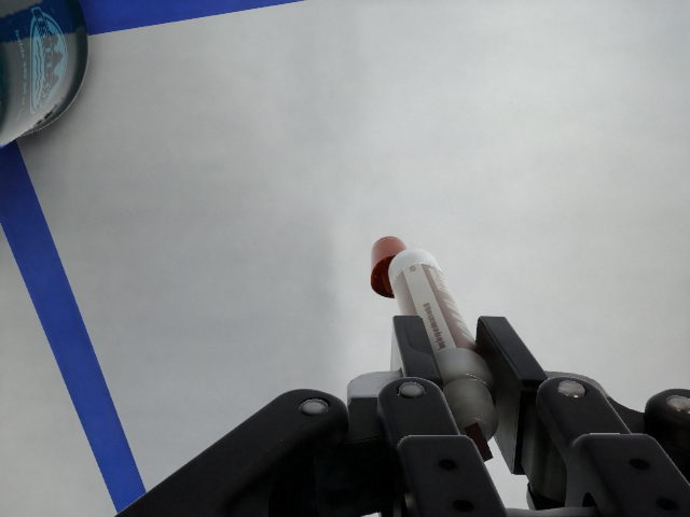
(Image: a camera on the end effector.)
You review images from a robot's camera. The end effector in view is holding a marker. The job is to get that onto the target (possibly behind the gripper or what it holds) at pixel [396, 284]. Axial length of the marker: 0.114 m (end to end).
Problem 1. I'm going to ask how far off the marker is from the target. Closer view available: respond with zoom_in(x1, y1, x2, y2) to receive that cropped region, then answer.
zoom_in(360, 190, 500, 330)
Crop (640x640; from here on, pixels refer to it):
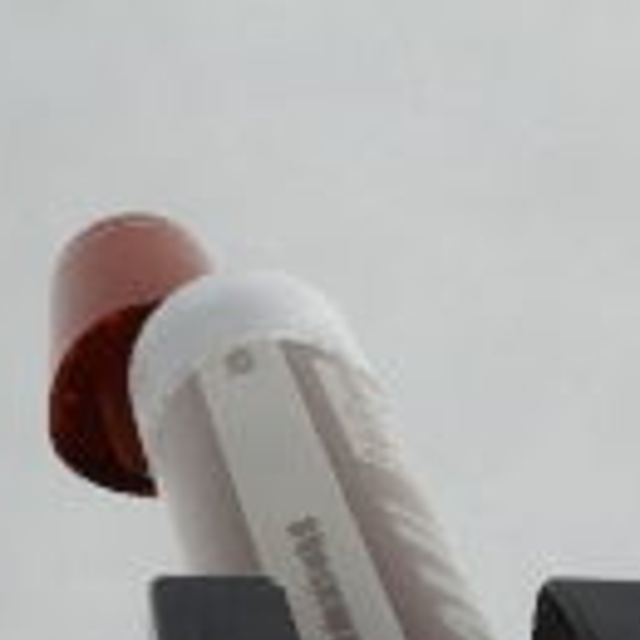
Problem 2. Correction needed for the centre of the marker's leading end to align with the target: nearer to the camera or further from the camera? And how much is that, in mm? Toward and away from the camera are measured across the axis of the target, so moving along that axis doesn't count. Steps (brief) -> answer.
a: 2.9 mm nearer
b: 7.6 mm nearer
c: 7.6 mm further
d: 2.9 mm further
Leading end at (243, 375), target at (167, 432)
Gap along the axis ≈ 8.5 mm
Pushed straight on, it lands at (228, 328)
Its miss has a component of 84.2 px nearer to the camera
Scale that way ≈ 11.03 px/mm
Offset = 84.2 / 11.03 = 7.6 mm
Answer: c
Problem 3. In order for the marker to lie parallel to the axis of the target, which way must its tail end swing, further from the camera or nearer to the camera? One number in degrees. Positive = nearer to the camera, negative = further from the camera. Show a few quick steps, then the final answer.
Leading end at (243, 375)
30 mm back along its center line: (297, 517)
If it were straight, that would be at (301, 567)
The difference has a component of 48.1 px nearer to the camera
At about 12.61 px/mm, that's 48.1 / 12.61 = 3.8 mm
Its tail end leans asin(3.8 / 30) = 7° that way, so its leading end points further from the camera
Answer: -7
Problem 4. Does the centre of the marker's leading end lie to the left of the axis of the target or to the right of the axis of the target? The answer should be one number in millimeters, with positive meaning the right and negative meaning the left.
7.0
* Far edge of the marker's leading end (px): (270, 478)
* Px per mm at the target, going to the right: 12.3
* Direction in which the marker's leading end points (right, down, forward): [-0.03, -0.30, 0.95]
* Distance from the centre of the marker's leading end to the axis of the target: 10.3 mm
